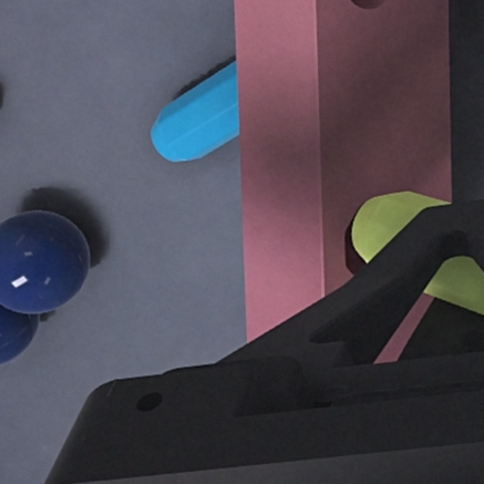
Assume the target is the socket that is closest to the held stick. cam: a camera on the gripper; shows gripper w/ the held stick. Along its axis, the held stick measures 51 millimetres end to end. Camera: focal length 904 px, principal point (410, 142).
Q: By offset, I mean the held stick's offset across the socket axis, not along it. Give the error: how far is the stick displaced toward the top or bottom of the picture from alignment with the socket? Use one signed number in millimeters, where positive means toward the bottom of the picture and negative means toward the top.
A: -3.6 mm
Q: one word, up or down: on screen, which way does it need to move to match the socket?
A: down
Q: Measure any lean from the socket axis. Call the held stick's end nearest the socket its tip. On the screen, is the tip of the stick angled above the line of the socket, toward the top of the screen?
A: Yes
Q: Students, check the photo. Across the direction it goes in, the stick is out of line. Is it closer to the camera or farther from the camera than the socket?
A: Closer
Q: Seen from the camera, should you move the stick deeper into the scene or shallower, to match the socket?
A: Deeper
